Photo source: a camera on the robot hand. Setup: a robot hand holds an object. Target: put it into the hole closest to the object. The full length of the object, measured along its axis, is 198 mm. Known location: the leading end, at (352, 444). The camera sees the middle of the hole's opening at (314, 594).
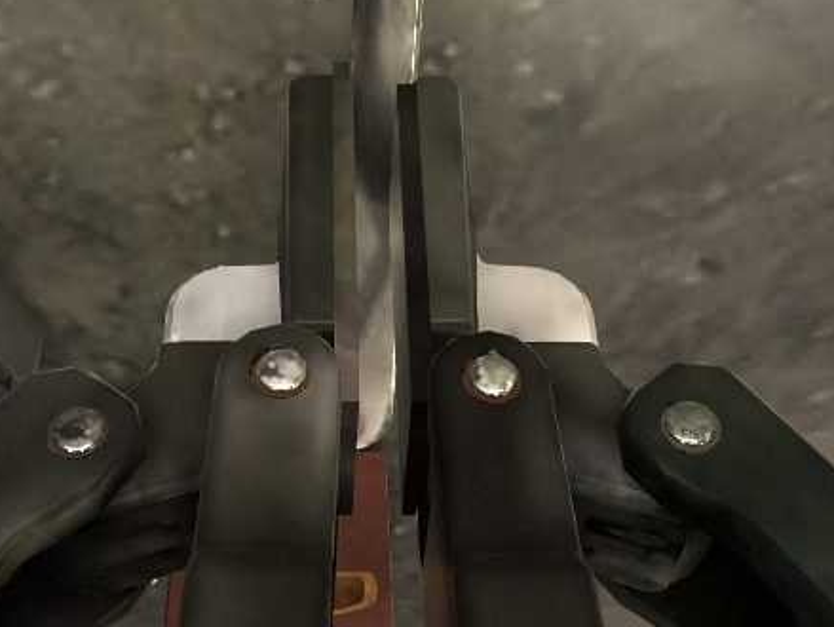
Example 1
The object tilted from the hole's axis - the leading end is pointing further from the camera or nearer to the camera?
further
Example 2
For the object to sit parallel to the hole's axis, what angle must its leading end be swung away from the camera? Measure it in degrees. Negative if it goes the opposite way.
-12
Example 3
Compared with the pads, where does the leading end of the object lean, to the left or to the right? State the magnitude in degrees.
left, 1°
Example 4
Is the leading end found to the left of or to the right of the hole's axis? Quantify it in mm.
right, 5 mm
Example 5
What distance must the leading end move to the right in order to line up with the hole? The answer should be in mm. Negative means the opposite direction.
-5
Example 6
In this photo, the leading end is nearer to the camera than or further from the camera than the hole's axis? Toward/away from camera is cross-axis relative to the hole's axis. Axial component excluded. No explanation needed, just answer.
further
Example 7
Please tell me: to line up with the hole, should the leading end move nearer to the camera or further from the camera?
nearer
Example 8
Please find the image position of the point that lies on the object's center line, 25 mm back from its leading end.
(358, 353)
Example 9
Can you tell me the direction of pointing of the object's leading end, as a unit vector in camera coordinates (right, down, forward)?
[-0.06, 0.67, 0.74]
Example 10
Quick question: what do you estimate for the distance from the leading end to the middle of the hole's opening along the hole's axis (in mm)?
34 mm
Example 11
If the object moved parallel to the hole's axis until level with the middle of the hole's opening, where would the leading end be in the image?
(344, 582)
